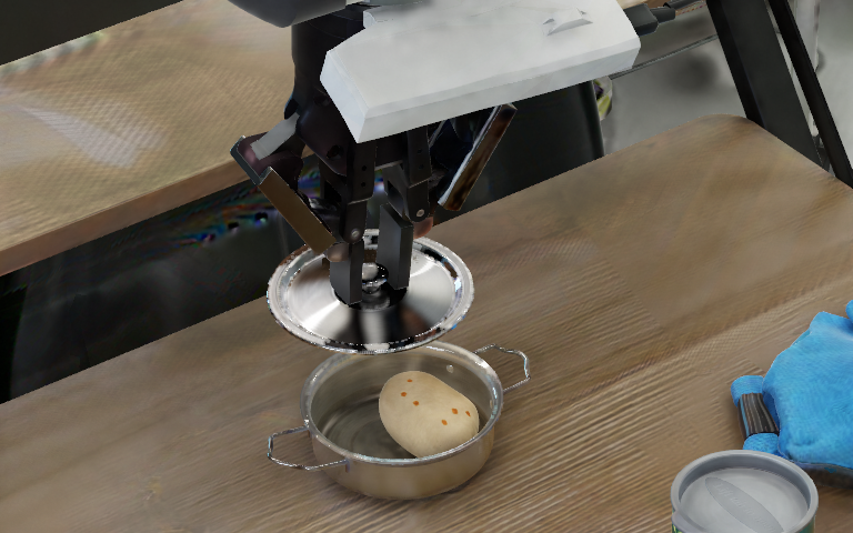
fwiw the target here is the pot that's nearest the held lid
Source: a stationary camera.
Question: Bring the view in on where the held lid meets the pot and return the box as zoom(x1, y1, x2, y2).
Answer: zoom(100, 113, 520, 533)
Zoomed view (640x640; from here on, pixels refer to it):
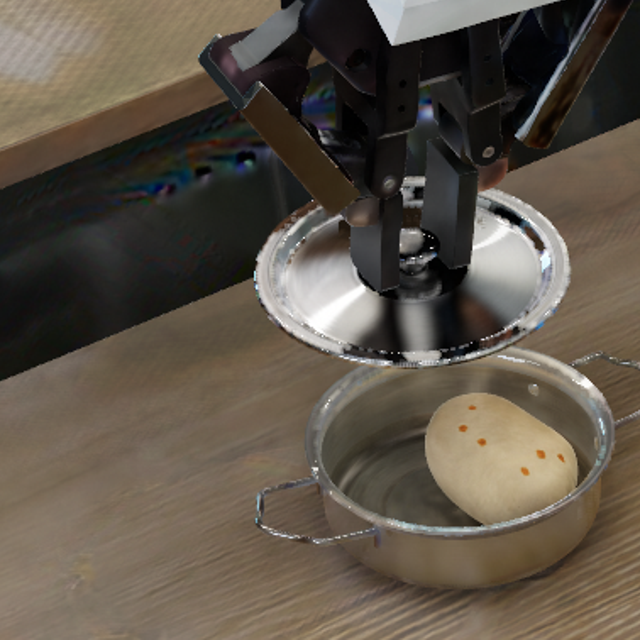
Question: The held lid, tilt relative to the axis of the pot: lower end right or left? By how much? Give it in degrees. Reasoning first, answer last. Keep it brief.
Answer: Lower end at (412, 277)
10 mm back along its center line: (411, 251)
If it were straight, that would be at (411, 251)
The difference has a component of 0.3 px right
At about 3.22 px/mm, that's 0.3 / 3.22 = 0.1 mm
Its upper end leans asin(0.1 / 10) = 1° that way, so its lower end points left
Answer: 1° left
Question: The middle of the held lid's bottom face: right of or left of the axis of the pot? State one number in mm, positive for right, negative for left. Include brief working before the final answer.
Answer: Lower end at (412, 277), pot at (459, 433)
Gap along the axis ≈ 54.8 mm
Pushed straight on, it lands at (419, 416)
Its miss has a component of 39.7 px left
Scale that way ≈ 3.15 px/mm
Offset = 39.7 / 3.15 = 12.6 mm
Answer: -12.6
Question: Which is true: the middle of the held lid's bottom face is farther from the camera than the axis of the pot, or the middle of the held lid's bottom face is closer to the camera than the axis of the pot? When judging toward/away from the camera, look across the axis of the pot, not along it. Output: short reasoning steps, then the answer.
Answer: Lower end at (412, 277), pot at (459, 433)
Gap along the axis ≈ 54.8 mm
Pushed straight on, it lands at (419, 416)
Its miss has a component of 19.0 px farther from the camera
Scale that way ≈ 1.93 px/mm
Offset = 19.0 / 1.93 = 9.8 mm
Answer: Farther
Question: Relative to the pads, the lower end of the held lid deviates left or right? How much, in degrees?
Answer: 2° right
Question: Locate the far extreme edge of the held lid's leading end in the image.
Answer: (409, 198)
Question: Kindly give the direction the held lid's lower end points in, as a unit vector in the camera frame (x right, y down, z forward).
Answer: [0.02, 0.81, 0.59]
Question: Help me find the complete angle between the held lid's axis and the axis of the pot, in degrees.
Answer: 1
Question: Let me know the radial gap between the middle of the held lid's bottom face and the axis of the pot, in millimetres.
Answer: 16.0
